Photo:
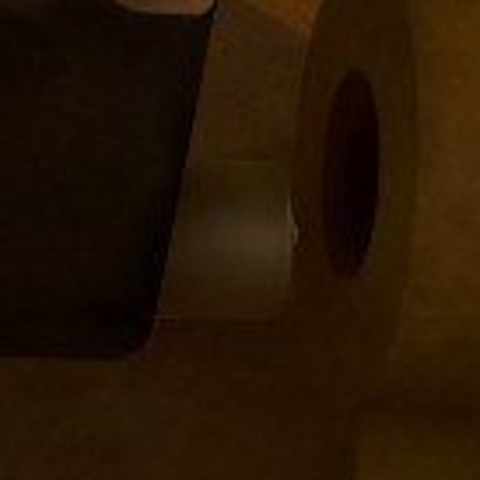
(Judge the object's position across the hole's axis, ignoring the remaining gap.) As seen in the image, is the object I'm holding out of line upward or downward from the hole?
downward
